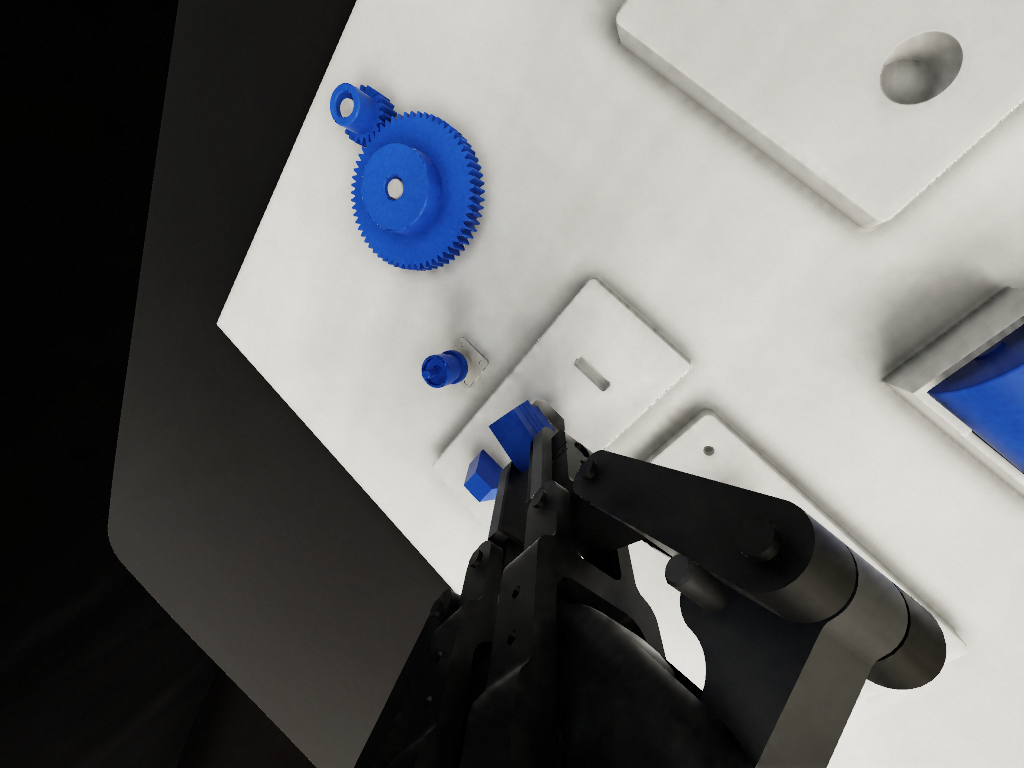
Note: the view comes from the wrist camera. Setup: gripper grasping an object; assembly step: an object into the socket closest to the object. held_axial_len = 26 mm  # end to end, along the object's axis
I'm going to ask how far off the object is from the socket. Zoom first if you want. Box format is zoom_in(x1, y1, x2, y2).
zoom_in(470, 380, 570, 480)
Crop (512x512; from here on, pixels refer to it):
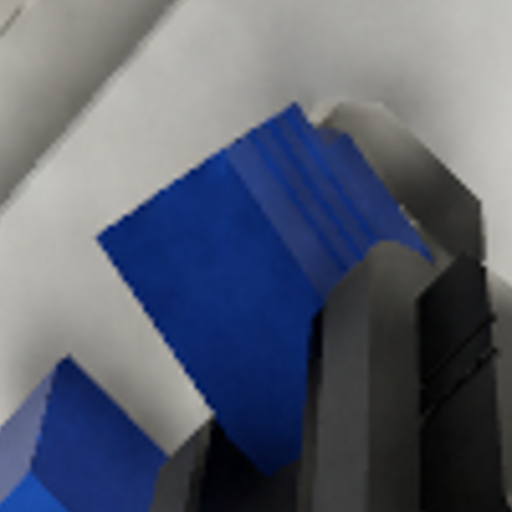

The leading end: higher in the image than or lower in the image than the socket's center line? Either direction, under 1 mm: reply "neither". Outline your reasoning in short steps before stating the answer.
Leading end at [352, 221], socket at [391, 194]
Gap along the axis ≈ 2.9 mm
Pushed straight in, it lands at [363, 212]
Its miss has a component of 21.0 px down in the image
Scale that way ≈ 11.71 px/mm
Offset = 21.0 / 11.71 = 1.8 mm
Answer: Lower

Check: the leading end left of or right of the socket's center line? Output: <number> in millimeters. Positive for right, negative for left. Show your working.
Leading end at [352, 221], socket at [391, 194]
Gap along the axis ≈ 2.9 mm
Pushed straight in, it lands at [363, 212]
Its miss has a component of 27.5 px left
Scale that way ≈ 11.67 px/mm
Offset = 27.5 / 11.67 = 2.4 mm
Answer: -2.4

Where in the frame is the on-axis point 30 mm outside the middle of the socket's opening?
[262, 305]

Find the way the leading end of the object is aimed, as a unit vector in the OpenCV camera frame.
[0.37, -0.17, 0.91]

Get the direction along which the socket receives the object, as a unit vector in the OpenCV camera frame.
[0.37, -0.18, 0.91]

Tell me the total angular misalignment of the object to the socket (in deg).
1
